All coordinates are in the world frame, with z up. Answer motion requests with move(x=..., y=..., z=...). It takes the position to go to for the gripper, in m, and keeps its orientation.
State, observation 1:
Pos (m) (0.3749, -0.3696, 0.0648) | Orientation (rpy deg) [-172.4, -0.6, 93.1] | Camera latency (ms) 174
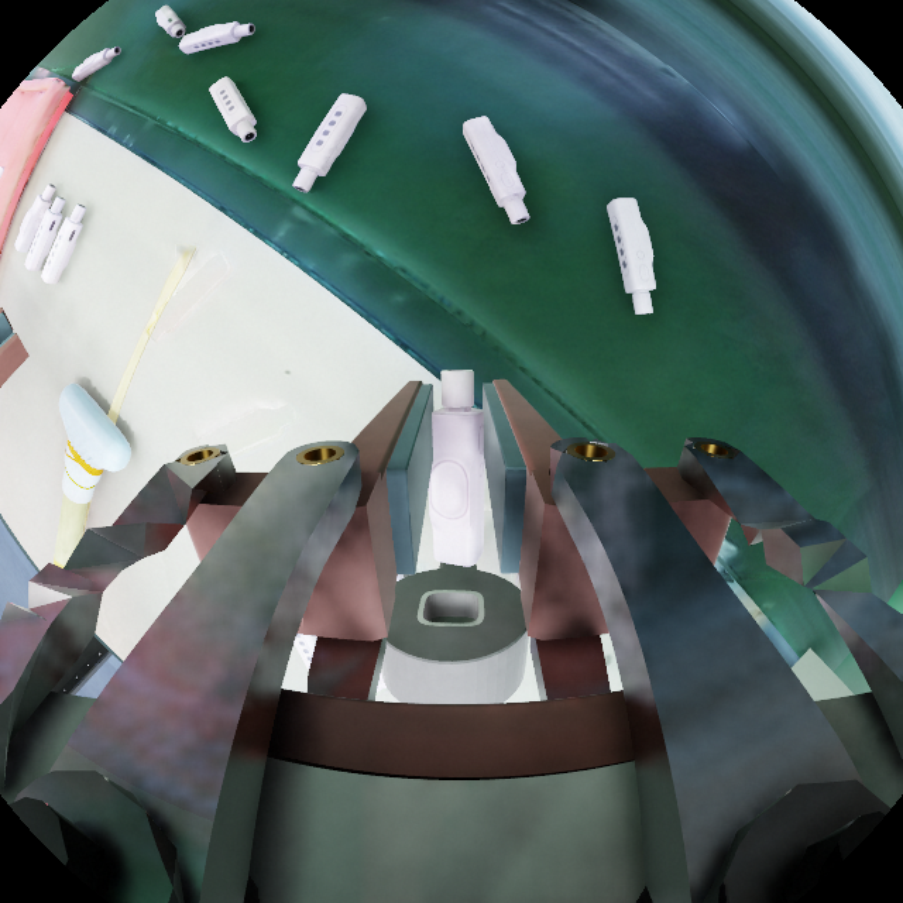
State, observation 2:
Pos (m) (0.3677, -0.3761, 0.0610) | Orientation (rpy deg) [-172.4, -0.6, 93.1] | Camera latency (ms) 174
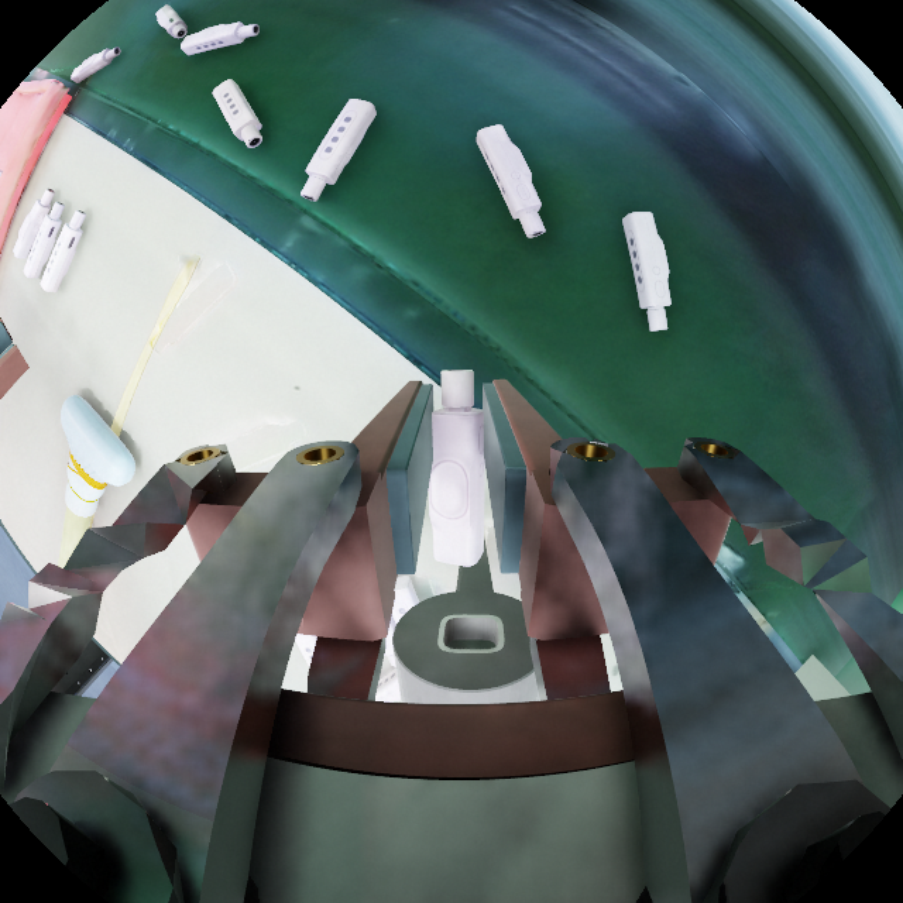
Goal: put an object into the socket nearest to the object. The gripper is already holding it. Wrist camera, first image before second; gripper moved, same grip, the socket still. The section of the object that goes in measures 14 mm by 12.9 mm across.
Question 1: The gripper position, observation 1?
(0.3749, -0.3696, 0.0648)

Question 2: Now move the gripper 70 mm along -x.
move(x=0.2977, y=-0.3761, z=0.0610)
